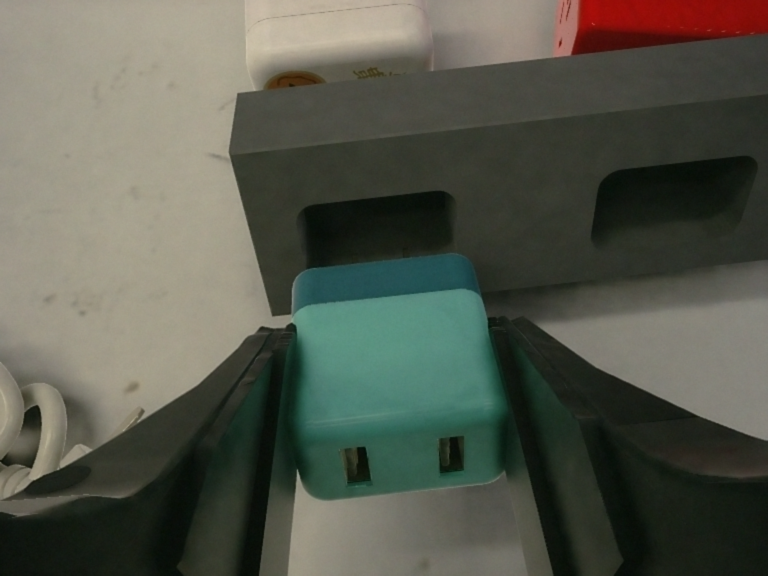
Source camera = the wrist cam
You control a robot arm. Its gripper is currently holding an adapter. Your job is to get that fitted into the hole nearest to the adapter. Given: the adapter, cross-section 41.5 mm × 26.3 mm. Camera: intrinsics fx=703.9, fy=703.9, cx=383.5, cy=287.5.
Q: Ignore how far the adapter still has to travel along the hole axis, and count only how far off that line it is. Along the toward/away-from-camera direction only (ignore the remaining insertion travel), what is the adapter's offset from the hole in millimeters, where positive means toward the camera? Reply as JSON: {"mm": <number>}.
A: {"mm": 4.2}
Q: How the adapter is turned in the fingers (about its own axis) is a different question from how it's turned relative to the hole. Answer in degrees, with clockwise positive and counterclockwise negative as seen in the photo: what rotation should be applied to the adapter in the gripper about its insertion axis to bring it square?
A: +2°
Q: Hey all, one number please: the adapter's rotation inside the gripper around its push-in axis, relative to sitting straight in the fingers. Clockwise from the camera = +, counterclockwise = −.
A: -2°
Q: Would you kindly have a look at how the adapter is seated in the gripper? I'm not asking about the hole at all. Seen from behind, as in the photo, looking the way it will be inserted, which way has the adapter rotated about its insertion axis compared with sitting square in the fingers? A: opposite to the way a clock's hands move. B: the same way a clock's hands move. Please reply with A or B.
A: A
